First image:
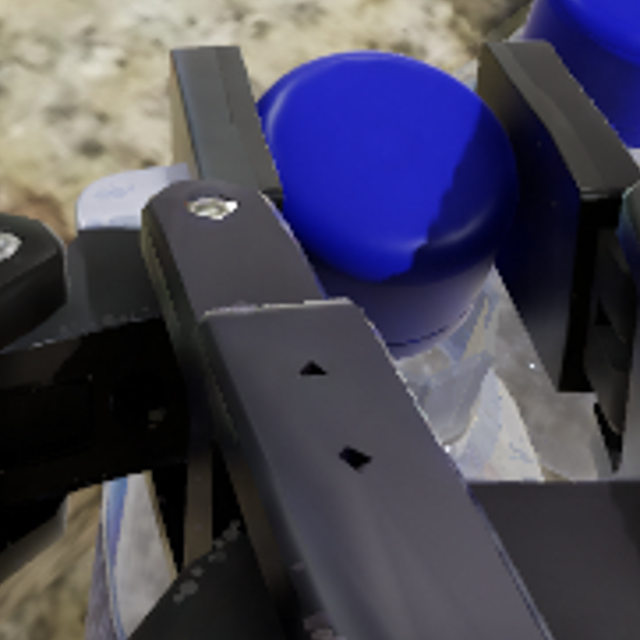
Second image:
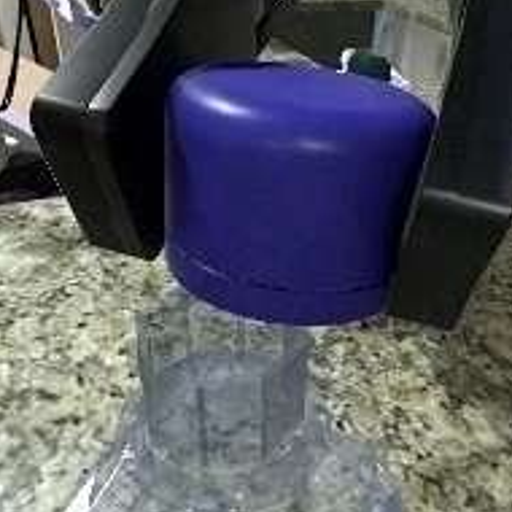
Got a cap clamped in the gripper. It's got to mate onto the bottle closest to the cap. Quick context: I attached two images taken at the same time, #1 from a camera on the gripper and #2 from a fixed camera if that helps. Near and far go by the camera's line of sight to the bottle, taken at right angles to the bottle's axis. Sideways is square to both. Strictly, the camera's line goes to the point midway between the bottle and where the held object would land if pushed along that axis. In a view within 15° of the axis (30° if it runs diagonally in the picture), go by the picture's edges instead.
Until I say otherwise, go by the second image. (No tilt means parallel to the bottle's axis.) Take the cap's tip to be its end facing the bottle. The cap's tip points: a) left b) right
a

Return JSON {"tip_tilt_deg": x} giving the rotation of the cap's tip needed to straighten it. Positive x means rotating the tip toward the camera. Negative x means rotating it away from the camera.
{"tip_tilt_deg": -6}

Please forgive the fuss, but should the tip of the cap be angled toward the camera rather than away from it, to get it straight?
No

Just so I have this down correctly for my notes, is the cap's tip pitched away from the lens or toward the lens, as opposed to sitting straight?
Toward

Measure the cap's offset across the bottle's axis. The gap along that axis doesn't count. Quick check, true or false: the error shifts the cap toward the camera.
True

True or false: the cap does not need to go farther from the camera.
False

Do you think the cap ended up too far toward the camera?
Yes

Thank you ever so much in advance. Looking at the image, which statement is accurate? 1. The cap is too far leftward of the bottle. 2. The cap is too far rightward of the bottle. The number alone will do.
2
